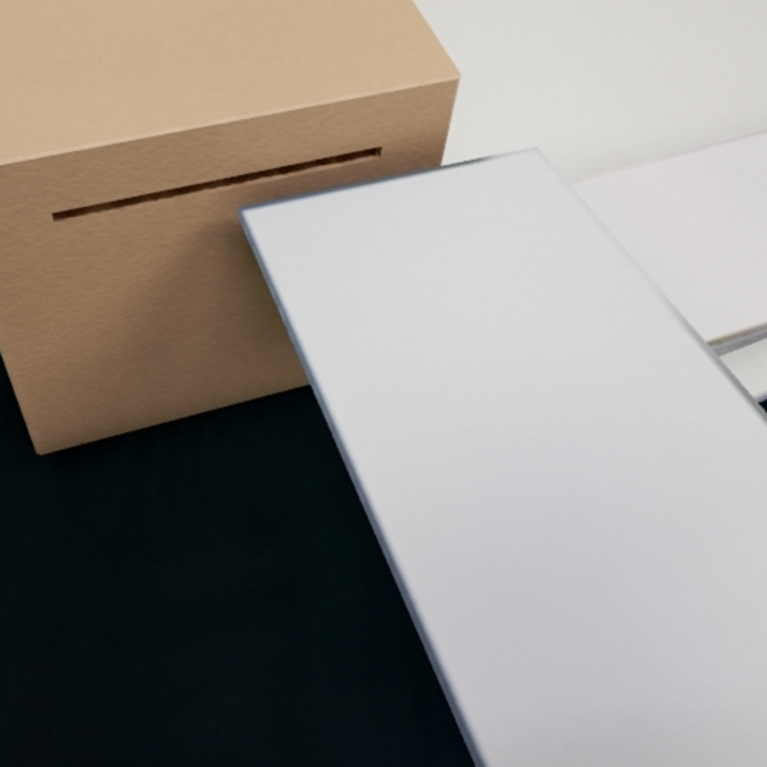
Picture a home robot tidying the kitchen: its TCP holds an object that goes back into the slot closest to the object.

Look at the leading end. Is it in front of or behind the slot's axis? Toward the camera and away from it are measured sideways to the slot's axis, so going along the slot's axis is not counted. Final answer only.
Behind

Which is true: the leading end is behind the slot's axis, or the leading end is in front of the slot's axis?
Behind

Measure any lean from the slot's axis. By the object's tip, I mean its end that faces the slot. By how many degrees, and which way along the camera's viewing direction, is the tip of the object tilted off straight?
7° away from the camera
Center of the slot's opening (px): (224,184)
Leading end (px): (392,178)
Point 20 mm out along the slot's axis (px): (260,283)
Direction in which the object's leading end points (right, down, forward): [-0.33, -0.63, 0.71]
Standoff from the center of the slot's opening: 0.0042 m
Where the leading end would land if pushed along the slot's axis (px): (383,161)
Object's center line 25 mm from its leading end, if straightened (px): (456,300)
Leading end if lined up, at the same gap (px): (231,203)
